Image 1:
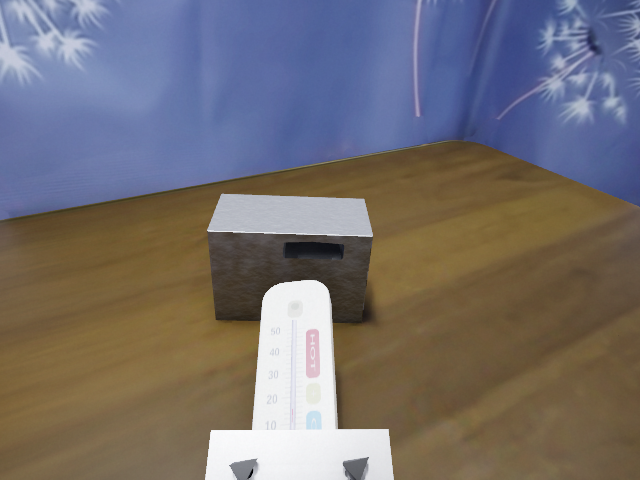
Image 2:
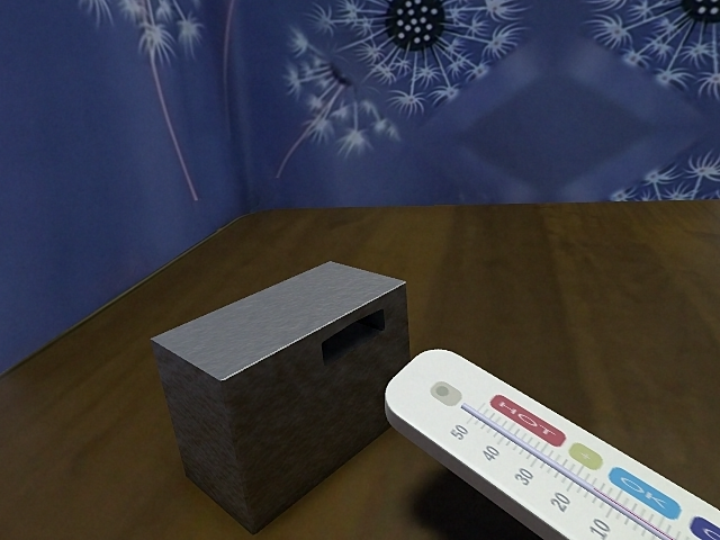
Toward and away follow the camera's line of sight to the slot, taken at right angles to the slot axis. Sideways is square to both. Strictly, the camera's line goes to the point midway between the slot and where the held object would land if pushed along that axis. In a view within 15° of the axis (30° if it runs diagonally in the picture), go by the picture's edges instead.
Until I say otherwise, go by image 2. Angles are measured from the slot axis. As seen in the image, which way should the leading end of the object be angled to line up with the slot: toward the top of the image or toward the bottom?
bottom
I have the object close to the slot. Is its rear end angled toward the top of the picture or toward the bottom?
Bottom
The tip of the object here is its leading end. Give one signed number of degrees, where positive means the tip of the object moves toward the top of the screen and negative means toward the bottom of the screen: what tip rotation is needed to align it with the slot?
-10
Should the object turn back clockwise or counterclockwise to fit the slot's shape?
clockwise
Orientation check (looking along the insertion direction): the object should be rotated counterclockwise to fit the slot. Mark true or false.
False
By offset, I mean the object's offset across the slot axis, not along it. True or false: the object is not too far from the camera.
True
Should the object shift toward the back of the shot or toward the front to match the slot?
Toward the back
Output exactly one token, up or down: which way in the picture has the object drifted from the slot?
down
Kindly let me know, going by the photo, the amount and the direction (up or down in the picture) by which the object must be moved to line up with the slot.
Up, 6.3 mm
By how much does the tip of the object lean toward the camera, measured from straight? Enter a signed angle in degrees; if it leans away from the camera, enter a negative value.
10°
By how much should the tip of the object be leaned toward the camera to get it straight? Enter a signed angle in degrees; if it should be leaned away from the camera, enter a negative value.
-10°
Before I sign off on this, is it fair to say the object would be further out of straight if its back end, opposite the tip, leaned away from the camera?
Yes
